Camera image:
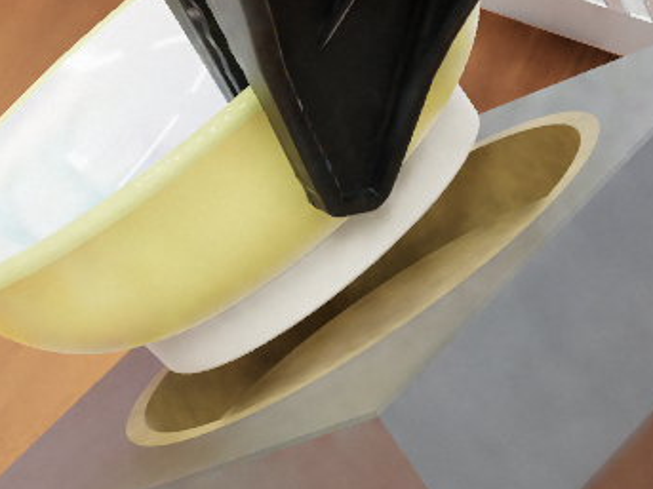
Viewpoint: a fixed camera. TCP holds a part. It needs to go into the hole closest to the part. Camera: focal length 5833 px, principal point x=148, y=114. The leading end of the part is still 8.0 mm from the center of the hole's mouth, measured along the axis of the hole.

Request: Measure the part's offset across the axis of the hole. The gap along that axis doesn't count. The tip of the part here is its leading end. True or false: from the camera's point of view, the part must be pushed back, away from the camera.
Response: False
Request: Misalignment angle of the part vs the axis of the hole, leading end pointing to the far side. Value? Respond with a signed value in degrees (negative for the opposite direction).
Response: 3
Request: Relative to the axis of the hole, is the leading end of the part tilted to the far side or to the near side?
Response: Far side
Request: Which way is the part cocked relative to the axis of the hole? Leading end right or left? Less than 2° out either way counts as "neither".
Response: Right
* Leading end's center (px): x=323, y=240
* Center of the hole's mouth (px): x=361, y=276
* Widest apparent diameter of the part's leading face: 400 px
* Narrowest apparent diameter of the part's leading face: 99 px
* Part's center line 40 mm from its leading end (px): x=175, y=64
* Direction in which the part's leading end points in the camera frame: [0.63, 0.75, 0.21]
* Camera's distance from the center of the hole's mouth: 99.0 cm
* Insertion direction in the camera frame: [0.56, 0.81, 0.17]
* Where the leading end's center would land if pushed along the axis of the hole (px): x=349, y=278
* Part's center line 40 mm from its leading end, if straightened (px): x=192, y=49
